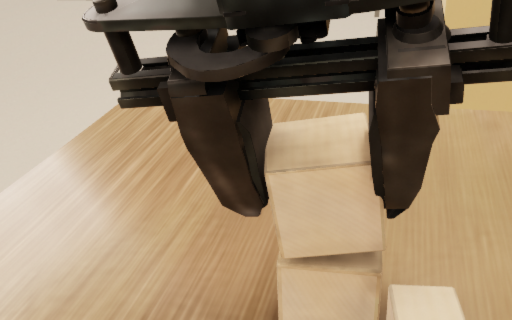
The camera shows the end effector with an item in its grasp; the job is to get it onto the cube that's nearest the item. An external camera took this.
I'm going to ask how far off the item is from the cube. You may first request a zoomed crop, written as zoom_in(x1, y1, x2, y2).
zoom_in(250, 110, 440, 300)
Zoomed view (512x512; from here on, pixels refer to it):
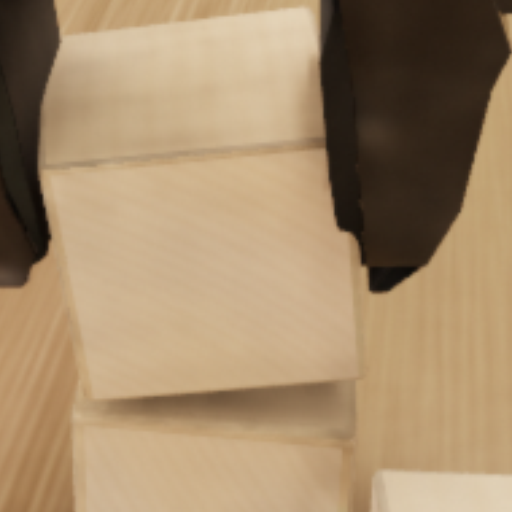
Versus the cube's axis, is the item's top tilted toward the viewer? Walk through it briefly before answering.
If it were straight, the item would be seen about 56° from end-on
It's seen about 52° from end-on
Its top leans 56 - 52 = 4° toward the viewer, so its leading end points away from the viewer
Final answer: Yes
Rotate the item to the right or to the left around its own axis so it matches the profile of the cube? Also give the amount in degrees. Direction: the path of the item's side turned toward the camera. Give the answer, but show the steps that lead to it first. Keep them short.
Across its leading end, its midline runs from [78, 320] to [347, 293]
Matched to the cube, that would run from [80, 309] to [348, 305]
So it's rolled about 8° to the right
Final answer: Left, 8°
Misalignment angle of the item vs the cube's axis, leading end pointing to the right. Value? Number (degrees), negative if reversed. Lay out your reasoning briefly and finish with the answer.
Leading end at [211, 307]
20 mm back along its center line: [194, 162]
If it were straight, that would be at [214, 154]
The difference has a component of 19.7 px to the left
At about 9.26 px/mm, that's 19.7 / 9.26 = 2.1 mm
Its top leans asin(2.1 / 20) = 6° that way, so its leading end points to the right
Final answer: 6
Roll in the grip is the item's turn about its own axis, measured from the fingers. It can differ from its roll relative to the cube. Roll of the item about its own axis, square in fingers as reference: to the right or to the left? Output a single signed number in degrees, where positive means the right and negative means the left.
9
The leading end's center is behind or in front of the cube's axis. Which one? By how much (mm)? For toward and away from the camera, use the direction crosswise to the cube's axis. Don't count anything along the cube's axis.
Behind, 0.2 mm
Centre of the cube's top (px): [218, 346]
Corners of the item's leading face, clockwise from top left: [79, 245], [328, 218], [369, 380], [78, 408]
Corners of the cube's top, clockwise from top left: [101, 269], [354, 285], [359, 439], [65, 415]
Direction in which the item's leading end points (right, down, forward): [0.16, 0.85, 0.51]
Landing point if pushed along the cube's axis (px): [210, 345]
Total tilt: 7°
